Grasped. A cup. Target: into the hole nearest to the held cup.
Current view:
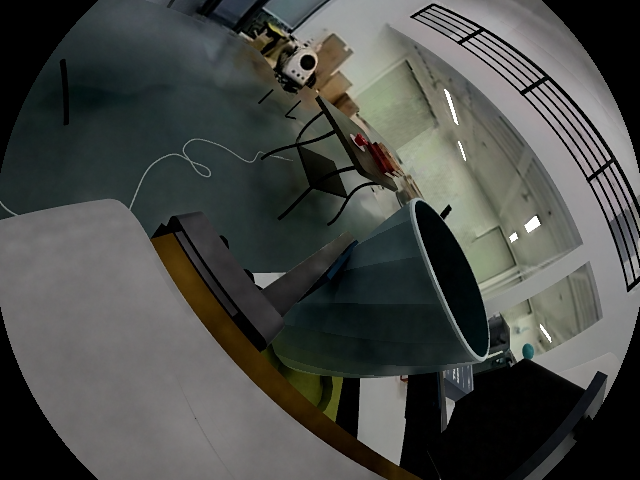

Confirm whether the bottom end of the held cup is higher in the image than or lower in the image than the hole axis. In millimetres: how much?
Higher, 41 mm
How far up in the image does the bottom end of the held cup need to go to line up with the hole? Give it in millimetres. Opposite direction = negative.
-41
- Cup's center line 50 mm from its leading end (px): [347, 322]
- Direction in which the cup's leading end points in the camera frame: [-0.63, 0.48, 0.61]
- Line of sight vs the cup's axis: 36.6 deg
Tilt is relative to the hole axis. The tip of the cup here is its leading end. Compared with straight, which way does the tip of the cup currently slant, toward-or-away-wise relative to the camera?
Away from the camera
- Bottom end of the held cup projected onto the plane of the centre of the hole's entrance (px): [291, 339]
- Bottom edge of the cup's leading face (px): [307, 372]
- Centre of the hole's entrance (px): [306, 384]
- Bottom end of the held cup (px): [302, 336]
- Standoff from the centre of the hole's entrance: 14 mm
